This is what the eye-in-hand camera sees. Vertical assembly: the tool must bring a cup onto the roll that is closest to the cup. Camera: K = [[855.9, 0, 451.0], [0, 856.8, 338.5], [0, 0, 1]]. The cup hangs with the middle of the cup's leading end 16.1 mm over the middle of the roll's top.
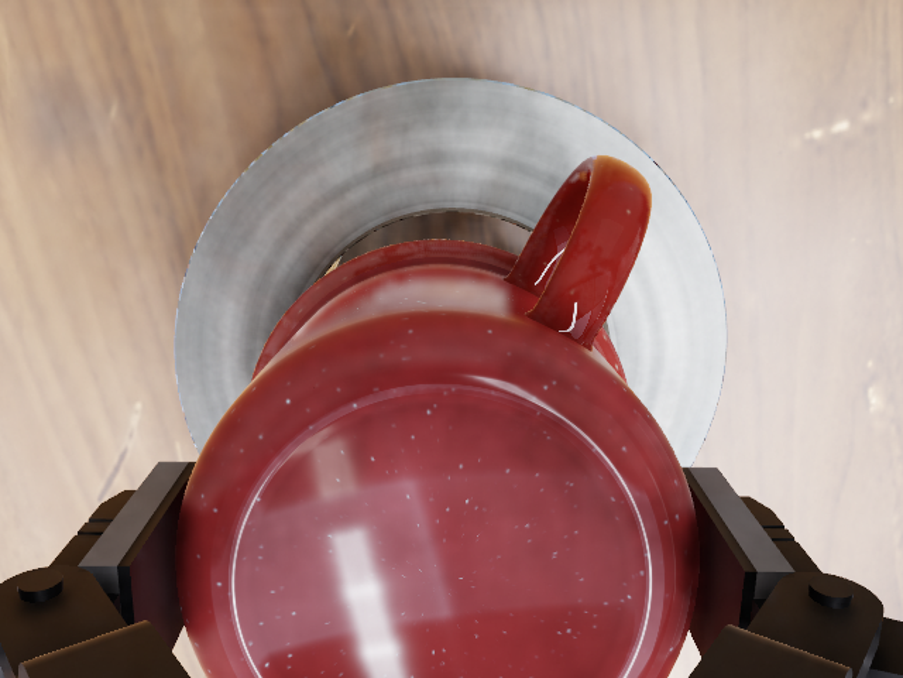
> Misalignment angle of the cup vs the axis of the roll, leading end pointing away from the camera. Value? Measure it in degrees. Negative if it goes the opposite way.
4.4
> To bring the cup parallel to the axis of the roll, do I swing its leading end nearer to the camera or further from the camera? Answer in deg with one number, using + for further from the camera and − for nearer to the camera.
-4.4
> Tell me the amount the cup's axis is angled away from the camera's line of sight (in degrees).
16.6°
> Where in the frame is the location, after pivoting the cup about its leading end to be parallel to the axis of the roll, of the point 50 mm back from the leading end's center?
(433, 531)
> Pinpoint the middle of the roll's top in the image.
(449, 369)
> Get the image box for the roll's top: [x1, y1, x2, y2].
[174, 85, 725, 611]
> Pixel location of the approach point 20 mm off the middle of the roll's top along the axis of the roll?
(448, 394)
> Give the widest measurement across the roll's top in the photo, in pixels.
552 px
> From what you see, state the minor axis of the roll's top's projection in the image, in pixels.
523 px
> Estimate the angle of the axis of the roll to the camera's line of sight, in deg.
16.8°
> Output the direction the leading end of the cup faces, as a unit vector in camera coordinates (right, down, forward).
[-0.01, -0.18, 0.98]
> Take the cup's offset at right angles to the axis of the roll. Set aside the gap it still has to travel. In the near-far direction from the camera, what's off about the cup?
It's too far from the camera.
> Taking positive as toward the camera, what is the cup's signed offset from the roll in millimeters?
-10.7 mm
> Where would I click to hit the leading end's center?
(439, 432)
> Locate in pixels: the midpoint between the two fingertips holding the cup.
(438, 504)
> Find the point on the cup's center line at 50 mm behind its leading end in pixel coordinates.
(438, 511)
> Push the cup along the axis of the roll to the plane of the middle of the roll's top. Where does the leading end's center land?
(440, 409)
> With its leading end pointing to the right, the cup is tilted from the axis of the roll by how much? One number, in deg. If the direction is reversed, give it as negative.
-0.9
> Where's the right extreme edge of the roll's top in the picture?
(724, 383)
